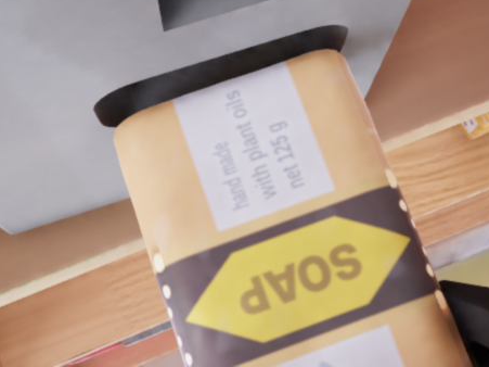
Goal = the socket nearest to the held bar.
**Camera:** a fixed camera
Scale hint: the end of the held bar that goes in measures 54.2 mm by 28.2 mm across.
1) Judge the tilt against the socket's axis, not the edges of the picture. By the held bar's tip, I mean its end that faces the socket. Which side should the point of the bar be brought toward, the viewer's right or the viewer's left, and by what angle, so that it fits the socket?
The viewer's right, 1.5°
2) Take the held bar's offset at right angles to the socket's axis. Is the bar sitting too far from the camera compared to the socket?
Yes
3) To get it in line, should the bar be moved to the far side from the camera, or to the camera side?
To the camera side, 5.5 mm.
